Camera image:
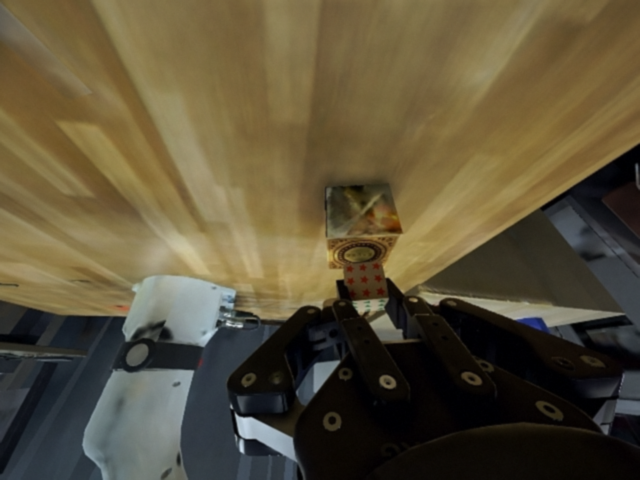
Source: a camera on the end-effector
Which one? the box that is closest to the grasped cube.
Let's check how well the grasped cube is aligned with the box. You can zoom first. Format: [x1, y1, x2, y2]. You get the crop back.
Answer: [300, 200, 430, 330]
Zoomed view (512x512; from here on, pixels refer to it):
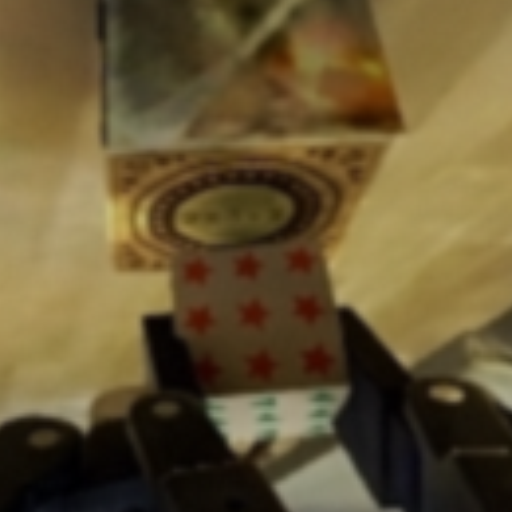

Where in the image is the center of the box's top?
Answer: x=233, y=215

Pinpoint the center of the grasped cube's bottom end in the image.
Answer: x=245, y=276

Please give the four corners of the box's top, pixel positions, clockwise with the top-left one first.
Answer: x=100, y=147, x=399, y=133, x=335, y=267, x=109, y=275

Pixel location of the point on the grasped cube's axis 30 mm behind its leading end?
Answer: x=267, y=417

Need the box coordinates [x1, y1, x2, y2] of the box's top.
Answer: [100, 133, 399, 275]

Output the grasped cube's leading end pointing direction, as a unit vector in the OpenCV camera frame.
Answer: [-0.02, -0.82, 0.57]

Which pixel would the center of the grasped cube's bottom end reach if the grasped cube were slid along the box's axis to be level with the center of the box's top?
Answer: x=236, y=214

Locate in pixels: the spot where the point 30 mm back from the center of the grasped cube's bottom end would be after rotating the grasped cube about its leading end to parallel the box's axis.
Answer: x=265, y=419

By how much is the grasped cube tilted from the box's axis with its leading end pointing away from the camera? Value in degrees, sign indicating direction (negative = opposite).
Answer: 2

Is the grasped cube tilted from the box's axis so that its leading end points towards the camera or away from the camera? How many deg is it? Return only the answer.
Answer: Away, 2°

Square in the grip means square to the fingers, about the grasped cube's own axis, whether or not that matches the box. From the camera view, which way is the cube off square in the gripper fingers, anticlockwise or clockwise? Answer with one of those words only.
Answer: anticlockwise

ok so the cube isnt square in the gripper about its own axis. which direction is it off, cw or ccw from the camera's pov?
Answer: ccw

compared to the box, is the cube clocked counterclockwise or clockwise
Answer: counterclockwise

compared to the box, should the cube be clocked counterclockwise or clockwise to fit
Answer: clockwise

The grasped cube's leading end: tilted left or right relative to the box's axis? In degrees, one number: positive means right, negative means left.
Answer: -1

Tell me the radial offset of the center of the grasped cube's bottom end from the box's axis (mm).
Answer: 0.8 mm
